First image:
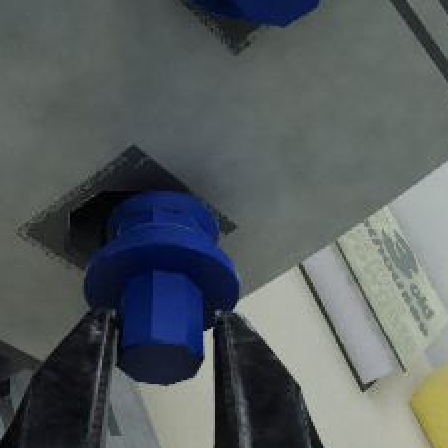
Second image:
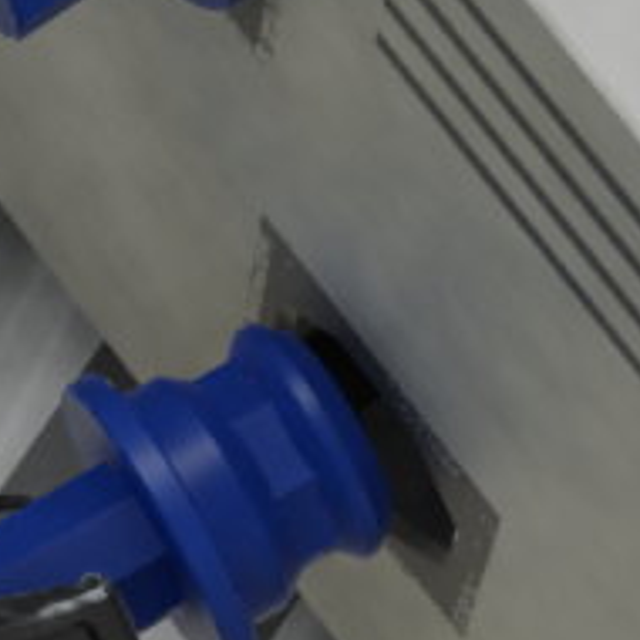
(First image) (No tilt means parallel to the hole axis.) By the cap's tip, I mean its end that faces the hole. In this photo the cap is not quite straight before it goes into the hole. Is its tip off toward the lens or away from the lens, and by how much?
Away from the lens, 2°
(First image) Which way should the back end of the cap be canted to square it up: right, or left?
It should be canted right.
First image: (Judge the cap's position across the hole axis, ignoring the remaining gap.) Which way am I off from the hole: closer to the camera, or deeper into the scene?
Closer to the camera.
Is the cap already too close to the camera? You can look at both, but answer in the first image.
Yes
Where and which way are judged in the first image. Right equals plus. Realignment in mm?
-7 mm
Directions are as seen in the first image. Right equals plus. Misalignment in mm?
7 mm
